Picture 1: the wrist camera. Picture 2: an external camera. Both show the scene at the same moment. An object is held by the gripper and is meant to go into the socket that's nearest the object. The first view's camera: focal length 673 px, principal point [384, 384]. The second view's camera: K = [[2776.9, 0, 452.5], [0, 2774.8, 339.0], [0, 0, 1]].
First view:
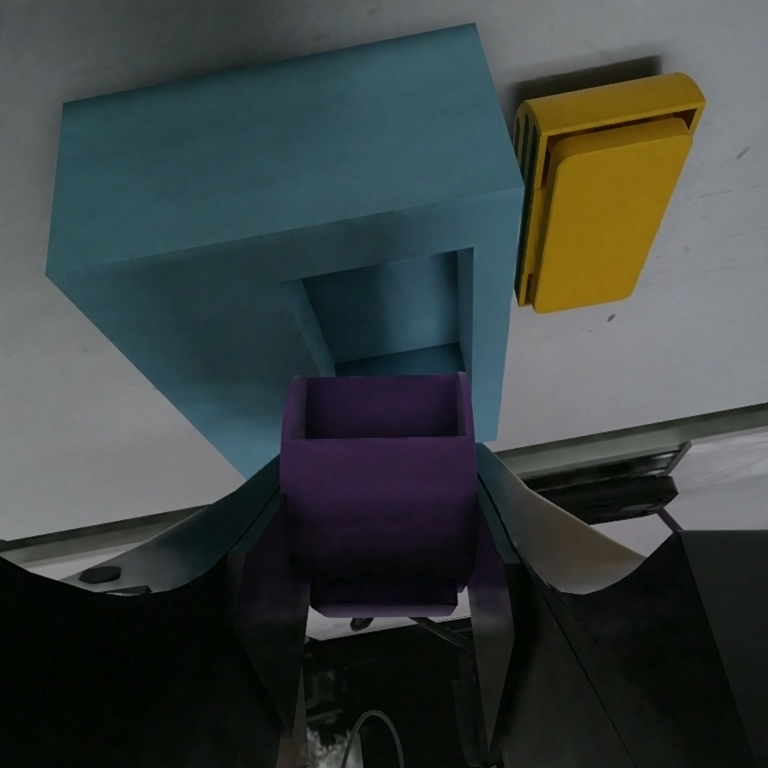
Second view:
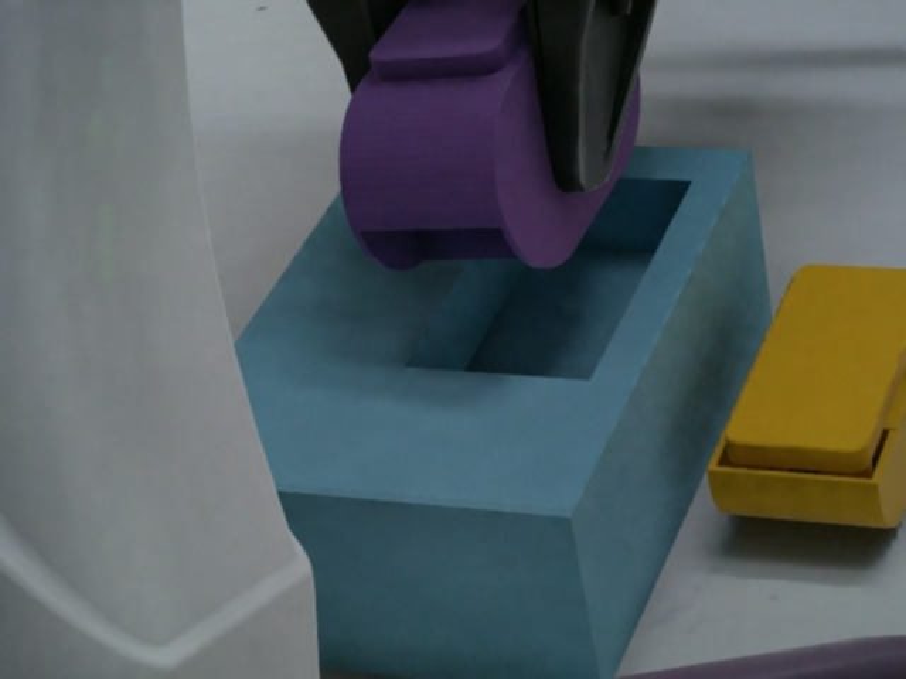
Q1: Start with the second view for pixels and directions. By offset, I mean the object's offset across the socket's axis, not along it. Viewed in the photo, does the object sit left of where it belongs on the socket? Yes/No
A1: Yes

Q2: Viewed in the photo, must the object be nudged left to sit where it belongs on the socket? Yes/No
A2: No

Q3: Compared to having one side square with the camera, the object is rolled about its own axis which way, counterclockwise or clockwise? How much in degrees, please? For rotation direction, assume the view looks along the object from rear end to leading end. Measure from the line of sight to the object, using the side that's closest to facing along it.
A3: 33 deg clockwise

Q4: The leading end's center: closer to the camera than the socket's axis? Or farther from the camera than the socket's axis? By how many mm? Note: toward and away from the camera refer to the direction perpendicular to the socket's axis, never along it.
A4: 2.2 mm farther

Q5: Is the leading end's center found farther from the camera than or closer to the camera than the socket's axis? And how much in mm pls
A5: 2.2 mm farther

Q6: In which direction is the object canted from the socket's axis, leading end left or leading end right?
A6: right

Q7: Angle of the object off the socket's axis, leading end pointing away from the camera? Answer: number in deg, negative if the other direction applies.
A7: -1

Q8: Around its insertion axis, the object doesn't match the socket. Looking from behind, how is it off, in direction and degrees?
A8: Clockwise by 4°

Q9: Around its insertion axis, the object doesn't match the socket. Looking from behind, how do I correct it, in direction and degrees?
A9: Counter-clockwise by 4°
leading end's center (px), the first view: [383, 404]
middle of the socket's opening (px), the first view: [393, 351]
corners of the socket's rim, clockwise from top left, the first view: [278, 282], [473, 246], [471, 398], [340, 421]
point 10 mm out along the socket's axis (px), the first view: [400, 390]
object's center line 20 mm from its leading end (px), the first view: [384, 494]
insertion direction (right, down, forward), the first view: [-0.14, -0.89, 0.44]
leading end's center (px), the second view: [524, 211]
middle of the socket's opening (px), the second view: [553, 270]
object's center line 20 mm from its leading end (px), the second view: [493, 122]
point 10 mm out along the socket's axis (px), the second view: [545, 226]
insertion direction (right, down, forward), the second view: [0.17, 0.82, 0.55]
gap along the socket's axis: 12.8 mm
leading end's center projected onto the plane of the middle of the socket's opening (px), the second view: [534, 267]
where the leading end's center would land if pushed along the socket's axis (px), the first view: [376, 353]

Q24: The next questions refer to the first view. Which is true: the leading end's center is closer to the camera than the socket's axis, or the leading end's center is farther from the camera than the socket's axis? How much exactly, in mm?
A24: 0.5 mm closer

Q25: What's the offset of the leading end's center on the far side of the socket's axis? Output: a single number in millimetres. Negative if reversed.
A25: -0.5

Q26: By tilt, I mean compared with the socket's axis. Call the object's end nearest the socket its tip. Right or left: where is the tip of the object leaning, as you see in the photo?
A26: right

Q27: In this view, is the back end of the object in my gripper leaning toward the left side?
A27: Yes
